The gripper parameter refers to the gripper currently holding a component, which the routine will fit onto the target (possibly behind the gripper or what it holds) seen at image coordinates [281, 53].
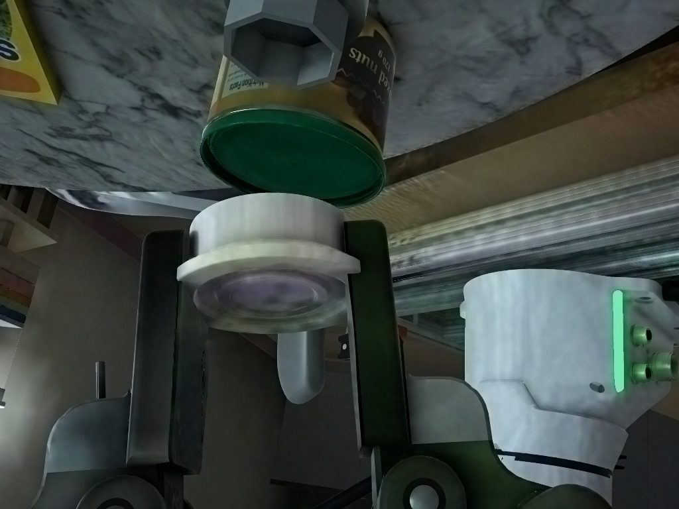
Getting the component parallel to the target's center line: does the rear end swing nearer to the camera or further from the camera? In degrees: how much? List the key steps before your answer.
If it were straight, the component would be seen about 70° from end-on
It's seen about 62° from end-on
Its rear end leans 70 - 62 = 8° nearer to the camera, so its leading end points further from the camera
=> further, 8 degrees

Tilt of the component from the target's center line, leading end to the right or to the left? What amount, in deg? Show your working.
Leading end at [272, 232]
10 mm back along its center line: [273, 284]
If it were straight, that would be at [261, 285]
The difference has a component of 10.5 px to the right
At about 5.88 px/mm, that's 10.5 / 5.88 = 1.8 mm
Its rear end leans asin(1.8 / 10) = 10° that way, so its leading end points to the left
=> left, 10 degrees

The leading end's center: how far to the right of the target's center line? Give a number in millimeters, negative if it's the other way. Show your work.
Leading end at [272, 232], target at [281, 53]
Gap along the axis ≈ 35.1 mm
Pushed straight on, it lands at [304, 64]
Its miss has a component of 25.0 px to the right
Scale that way ≈ 5.27 px/mm
Offset = 25.0 / 5.27 = 4.7 mm
=> +4.7

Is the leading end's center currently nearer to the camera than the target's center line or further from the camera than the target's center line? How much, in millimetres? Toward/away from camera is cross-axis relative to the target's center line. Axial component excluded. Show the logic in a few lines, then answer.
Leading end at [272, 232], target at [281, 53]
Gap along the axis ≈ 35.1 mm
Pushed straight on, it lands at [304, 64]
Its miss has a component of 5.2 px further from the camera
Scale that way ≈ 3.02 px/mm
Offset = 5.2 / 3.02 = 1.7 mm
=> further, 1.7 mm
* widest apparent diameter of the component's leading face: 163 px
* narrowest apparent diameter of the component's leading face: 76 px
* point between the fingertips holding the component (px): [272, 244]
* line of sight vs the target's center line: 56 degrees
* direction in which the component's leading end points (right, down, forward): [-0.06, -0.90, 0.44]
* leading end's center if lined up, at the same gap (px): [246, 223]
